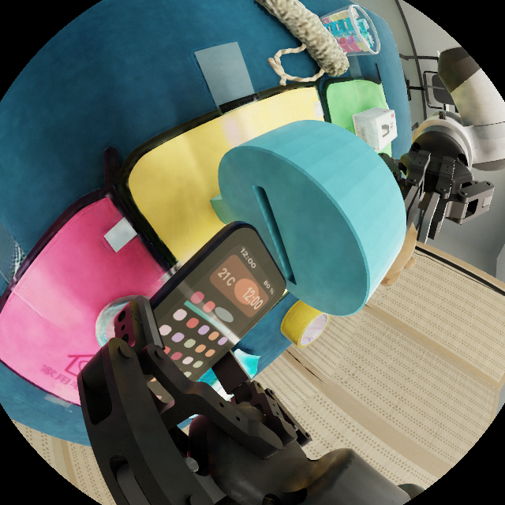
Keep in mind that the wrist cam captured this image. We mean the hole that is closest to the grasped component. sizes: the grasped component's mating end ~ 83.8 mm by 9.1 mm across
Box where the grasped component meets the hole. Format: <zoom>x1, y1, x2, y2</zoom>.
<zoom>100, 110, 400, 410</zoom>
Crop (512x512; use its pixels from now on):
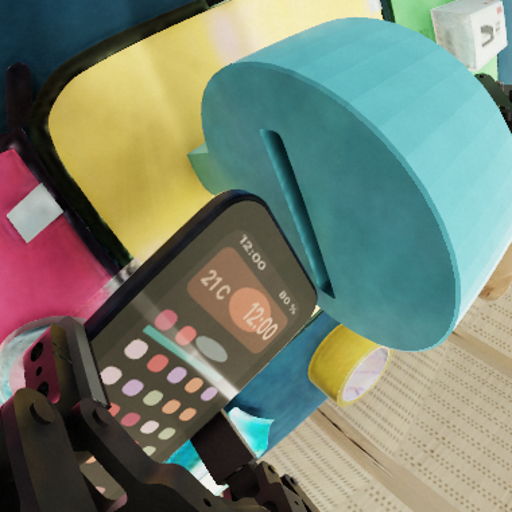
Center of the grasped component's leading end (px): (290, 248)
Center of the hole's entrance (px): (304, 228)
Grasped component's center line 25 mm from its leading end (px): (248, 291)
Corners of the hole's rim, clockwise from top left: (258, 128), (279, 132), (336, 300), (319, 289)
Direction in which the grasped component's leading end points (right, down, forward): [0.69, -0.69, 0.21]
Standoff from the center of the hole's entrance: 5.8 mm
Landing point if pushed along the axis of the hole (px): (300, 240)
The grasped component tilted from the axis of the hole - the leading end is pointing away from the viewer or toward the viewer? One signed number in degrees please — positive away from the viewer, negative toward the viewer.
-4
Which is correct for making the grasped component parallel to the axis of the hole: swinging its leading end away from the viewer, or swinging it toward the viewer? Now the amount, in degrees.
4° away
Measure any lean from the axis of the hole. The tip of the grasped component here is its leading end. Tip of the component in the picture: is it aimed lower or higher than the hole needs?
higher
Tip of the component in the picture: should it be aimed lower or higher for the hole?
lower
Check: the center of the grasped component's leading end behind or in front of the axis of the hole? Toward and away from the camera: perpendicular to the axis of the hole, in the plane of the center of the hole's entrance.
Behind
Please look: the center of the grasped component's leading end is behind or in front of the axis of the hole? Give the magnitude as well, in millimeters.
11.8 mm behind
